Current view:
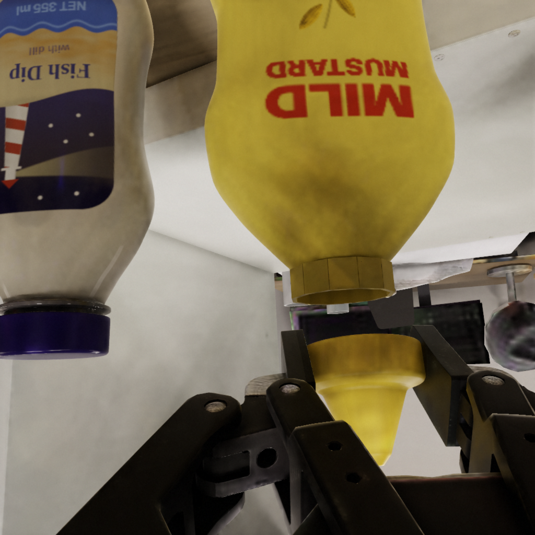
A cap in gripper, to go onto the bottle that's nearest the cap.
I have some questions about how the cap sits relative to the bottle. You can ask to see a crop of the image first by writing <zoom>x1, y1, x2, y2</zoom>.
<zoom>240, 220, 520, 500</zoom>
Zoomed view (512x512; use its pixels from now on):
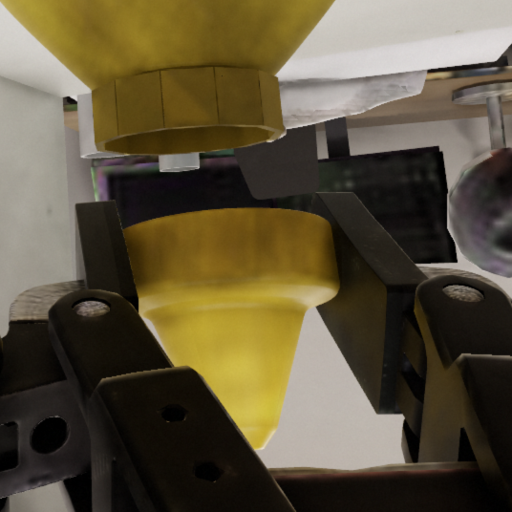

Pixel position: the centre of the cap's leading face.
(218, 235)

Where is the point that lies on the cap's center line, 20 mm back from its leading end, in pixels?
(231, 352)

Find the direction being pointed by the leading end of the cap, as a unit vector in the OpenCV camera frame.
[-0.03, -0.92, 0.39]

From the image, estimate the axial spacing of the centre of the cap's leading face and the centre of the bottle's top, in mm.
16.0

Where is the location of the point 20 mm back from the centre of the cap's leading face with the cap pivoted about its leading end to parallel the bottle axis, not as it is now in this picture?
(229, 353)

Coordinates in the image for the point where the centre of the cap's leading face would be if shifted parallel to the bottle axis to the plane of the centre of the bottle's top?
(210, 146)

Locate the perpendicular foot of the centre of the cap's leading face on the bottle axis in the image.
(195, 235)

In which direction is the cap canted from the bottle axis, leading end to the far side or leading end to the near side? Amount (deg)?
10 degrees to the far side

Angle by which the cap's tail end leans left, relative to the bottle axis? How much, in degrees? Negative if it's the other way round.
-1

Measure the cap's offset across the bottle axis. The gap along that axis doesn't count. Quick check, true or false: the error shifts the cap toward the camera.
False

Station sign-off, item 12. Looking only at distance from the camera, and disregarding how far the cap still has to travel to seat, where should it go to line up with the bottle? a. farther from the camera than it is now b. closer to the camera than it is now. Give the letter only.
b

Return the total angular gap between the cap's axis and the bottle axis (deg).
10
